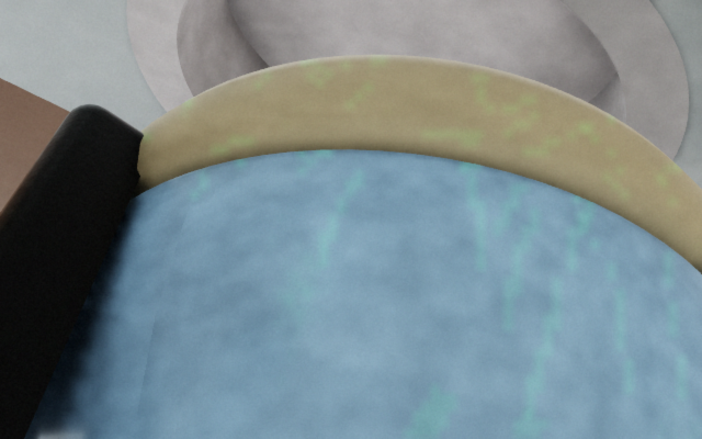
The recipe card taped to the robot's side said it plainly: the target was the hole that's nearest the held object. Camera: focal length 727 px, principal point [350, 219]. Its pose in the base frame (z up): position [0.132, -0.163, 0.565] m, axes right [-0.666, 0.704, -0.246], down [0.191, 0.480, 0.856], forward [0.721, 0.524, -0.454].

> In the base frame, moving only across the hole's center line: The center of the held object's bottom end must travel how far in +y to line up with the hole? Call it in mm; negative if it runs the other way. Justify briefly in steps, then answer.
Move right ≈ -7.1 mm, along [-0.63, 0.78, 0.00]
Move away from the camera ≈ 17.9 mm, along [0.78, 0.63, 0.00]
y: -7.1 × 0.78 + 17.9 × 0.63 = 5.7 mm
Answer: 5.7
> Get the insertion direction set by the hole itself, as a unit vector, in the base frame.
[0.00, 0.00, -1.00]
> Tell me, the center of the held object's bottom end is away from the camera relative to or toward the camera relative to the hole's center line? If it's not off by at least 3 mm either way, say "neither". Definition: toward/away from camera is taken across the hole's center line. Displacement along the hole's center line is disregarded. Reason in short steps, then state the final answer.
Leading end at [399, 304], hole at [390, 113]
Gap along the axis ≈ 36.3 mm
Pushed straight in, it lands at [460, 45]
Its miss has a component of 82.2 px toward the camera
Scale that way ≈ 4.6 px/mm
Offset = 82.2 / 4.6 = 17.9 mm
Answer: toward
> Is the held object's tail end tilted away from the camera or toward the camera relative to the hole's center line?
toward
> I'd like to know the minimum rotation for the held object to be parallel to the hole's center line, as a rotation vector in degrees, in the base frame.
[-7, 15, 0]
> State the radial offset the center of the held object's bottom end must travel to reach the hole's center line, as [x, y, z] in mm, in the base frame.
[18.3, 5.8, 0.0]
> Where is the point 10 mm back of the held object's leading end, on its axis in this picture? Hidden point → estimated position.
[388, 386]
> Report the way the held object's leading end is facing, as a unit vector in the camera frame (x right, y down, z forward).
[0.15, -0.71, 0.69]
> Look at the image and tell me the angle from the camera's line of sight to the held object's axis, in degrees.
52
